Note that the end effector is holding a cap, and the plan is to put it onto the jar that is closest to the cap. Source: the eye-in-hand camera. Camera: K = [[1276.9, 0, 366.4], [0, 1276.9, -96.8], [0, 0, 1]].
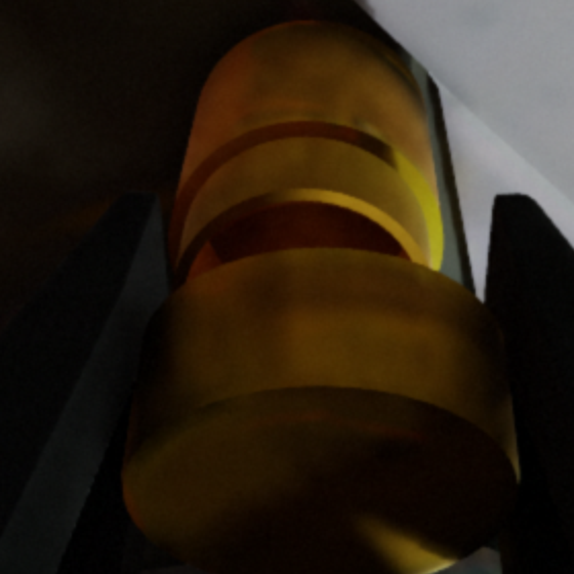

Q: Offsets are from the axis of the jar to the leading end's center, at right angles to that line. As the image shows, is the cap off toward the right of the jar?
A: Yes

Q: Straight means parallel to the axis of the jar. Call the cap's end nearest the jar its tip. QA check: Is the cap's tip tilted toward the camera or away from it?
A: The tip is tilted 20° toward the camera.

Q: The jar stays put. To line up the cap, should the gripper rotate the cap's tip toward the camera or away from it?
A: Rotate the tip 20° away from the camera.

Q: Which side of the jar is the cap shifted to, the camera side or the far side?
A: The camera side, 6.7 mm.

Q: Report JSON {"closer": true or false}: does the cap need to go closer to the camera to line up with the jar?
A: {"closer": false}
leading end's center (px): (323, 363)
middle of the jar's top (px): (303, 306)
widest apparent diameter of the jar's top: 265 px
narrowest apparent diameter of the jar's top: 226 px
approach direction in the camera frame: [-0.02, -0.30, 0.95]
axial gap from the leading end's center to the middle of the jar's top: 16.8 mm
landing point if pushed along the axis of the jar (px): (326, 243)
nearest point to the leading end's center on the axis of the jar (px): (297, 433)
